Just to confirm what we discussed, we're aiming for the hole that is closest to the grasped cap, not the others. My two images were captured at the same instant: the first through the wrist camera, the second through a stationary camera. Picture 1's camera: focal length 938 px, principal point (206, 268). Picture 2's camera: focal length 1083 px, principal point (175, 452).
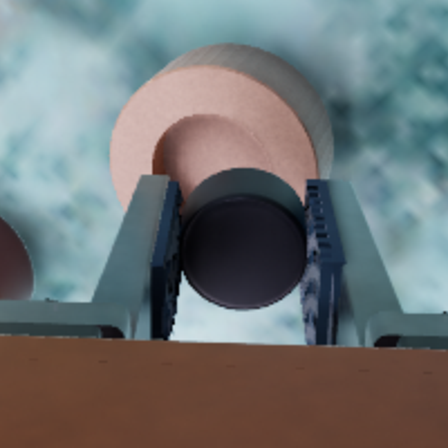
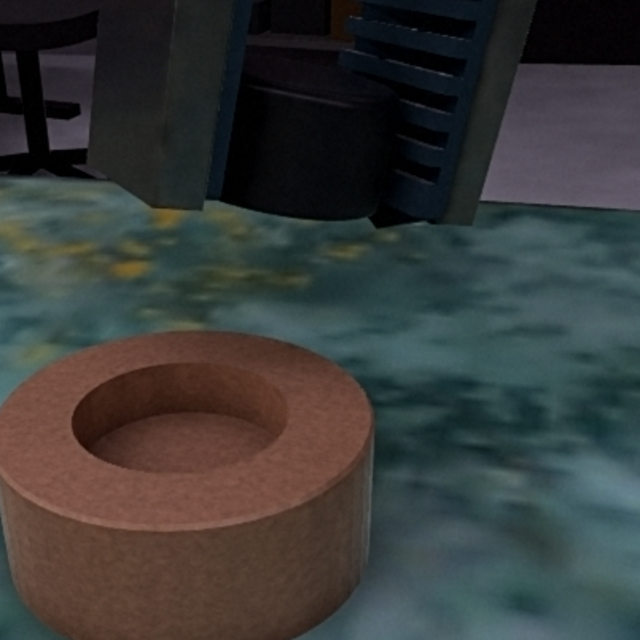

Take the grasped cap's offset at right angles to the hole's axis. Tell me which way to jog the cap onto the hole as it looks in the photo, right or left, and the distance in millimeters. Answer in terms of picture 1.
Left, 14.6 millimeters
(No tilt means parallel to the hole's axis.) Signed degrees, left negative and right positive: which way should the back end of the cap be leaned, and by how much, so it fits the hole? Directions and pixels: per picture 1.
-14°
